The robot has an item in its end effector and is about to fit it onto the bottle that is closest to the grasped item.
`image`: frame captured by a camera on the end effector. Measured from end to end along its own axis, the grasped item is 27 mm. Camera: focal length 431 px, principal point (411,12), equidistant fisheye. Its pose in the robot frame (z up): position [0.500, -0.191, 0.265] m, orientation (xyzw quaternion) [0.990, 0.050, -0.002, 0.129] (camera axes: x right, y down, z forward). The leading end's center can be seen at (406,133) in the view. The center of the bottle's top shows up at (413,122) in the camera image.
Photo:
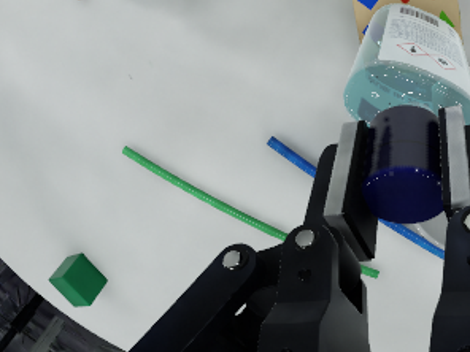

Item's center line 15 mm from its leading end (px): (405,168)
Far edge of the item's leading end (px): (405,160)
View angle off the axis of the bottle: 29.5°
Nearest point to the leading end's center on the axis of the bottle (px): (413,133)
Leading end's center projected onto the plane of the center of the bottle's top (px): (407,123)
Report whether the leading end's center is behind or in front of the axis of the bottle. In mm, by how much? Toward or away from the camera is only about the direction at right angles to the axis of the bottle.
Behind, 0.4 mm
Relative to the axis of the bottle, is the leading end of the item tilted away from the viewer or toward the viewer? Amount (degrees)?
Toward, 11.5°
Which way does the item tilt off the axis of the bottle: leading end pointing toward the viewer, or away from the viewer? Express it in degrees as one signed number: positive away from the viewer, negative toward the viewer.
-11.5
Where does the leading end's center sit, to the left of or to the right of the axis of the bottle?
Left
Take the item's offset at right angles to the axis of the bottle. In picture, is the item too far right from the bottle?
No
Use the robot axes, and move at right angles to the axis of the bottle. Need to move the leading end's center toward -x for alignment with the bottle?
No
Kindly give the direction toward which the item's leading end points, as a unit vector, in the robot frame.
[-0.03, 0.20, -0.98]
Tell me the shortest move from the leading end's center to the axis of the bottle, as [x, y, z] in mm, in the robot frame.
[2.1, 0.5, 0.0]
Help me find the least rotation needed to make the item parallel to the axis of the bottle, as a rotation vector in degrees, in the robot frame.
[-11, -2, 0]
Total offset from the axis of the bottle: 2.1 mm
